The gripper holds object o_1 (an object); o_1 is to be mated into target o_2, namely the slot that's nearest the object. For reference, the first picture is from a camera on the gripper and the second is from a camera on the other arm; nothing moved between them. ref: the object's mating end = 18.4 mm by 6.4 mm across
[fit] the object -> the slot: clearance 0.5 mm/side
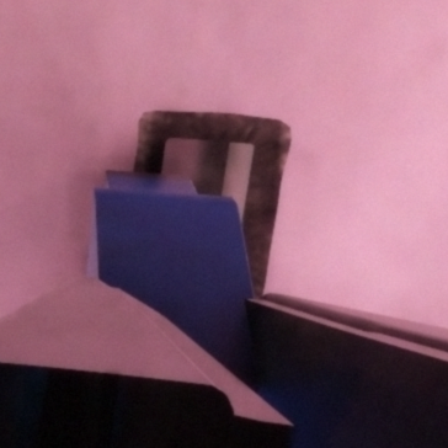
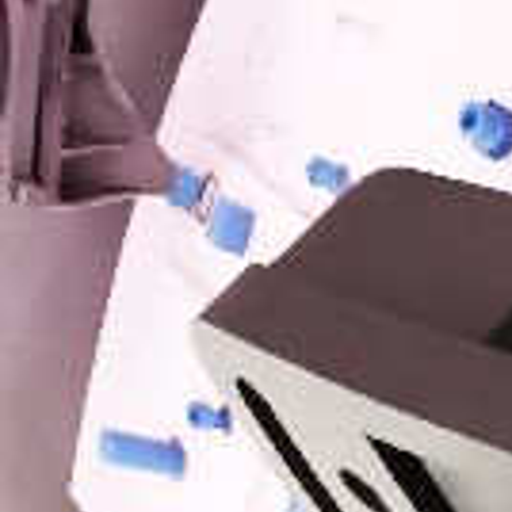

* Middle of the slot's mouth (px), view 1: (195, 250)

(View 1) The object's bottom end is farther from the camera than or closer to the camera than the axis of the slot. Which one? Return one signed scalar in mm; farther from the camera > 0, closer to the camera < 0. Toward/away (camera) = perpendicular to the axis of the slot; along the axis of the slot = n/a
0.2
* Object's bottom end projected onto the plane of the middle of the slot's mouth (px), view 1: (133, 265)
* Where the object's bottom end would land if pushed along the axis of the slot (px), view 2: (200, 197)
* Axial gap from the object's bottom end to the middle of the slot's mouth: 3.3 mm

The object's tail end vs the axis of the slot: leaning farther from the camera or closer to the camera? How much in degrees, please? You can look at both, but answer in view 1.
7° closer

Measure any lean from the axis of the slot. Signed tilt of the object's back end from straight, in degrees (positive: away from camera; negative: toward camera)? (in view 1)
-7°
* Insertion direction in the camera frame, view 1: [-0.04, -0.36, 0.93]
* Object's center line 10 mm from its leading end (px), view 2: (180, 186)
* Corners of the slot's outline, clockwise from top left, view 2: (209, 175), (216, 182), (204, 220), (197, 214)
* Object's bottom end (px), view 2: (195, 195)
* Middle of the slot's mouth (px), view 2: (206, 198)
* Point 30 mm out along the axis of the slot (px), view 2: (158, 178)
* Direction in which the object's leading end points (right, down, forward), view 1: [-0.05, -0.24, 0.97]
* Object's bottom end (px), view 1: (136, 285)
